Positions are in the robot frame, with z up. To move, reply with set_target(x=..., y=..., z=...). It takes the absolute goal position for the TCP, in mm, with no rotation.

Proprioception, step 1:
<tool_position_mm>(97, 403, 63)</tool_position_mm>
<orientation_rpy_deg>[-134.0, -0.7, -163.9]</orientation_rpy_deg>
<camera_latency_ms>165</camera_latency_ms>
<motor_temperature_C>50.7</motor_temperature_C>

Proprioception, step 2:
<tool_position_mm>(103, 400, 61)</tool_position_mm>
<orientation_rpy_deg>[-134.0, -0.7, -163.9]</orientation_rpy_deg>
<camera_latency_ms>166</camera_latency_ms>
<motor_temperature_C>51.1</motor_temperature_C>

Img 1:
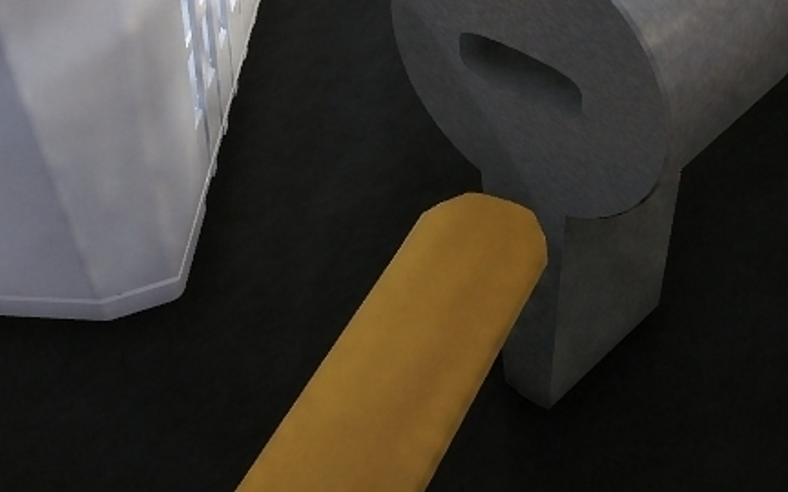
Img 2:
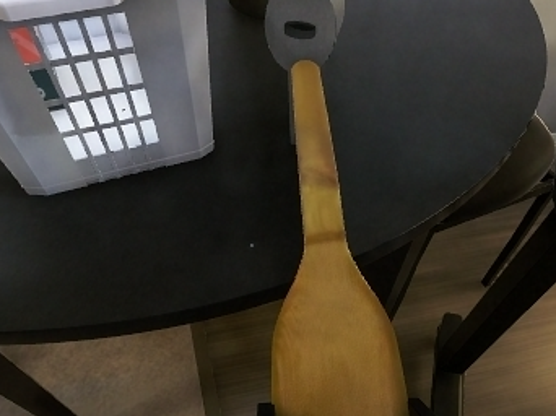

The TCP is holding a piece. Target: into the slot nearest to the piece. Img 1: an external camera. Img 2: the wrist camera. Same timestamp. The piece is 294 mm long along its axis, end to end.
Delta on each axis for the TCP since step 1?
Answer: (6, -3, -2)

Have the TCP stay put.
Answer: set_target(x=103, y=400, z=61)
